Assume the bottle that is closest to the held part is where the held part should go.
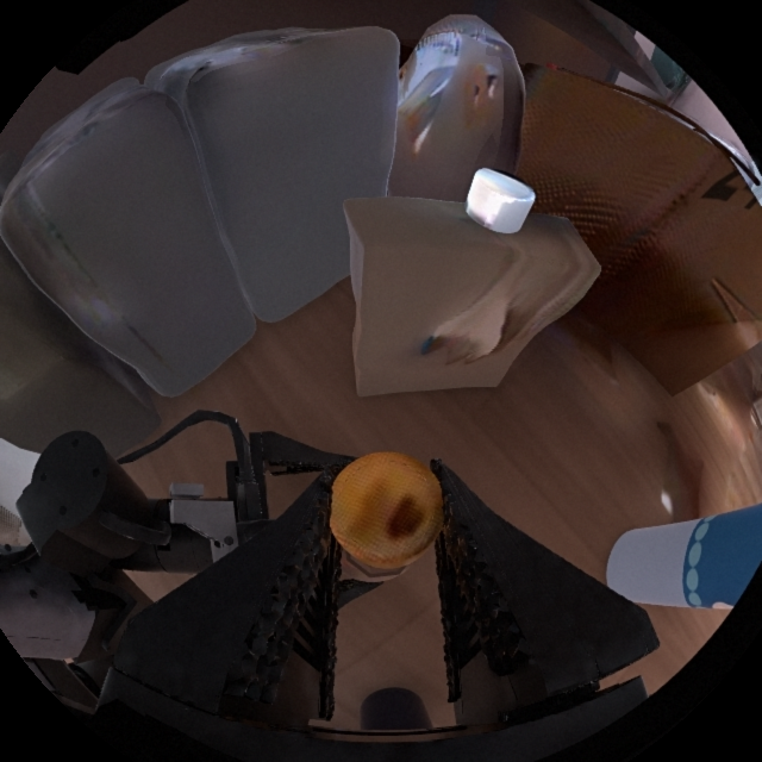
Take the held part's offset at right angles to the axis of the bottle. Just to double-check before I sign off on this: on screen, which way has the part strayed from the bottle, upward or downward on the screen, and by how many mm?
Upward, 8.5 mm
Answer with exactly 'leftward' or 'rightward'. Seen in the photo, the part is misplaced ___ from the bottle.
rightward
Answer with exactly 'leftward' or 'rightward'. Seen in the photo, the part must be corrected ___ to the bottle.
leftward
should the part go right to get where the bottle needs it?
no
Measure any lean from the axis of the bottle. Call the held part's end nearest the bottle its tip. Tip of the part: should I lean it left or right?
Left.
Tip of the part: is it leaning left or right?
Right.
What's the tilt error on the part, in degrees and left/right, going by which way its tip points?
6° right
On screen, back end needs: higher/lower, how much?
Lower, 14°
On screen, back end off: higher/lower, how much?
Higher, 14°
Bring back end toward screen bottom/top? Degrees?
Toward screen bottom, 14°
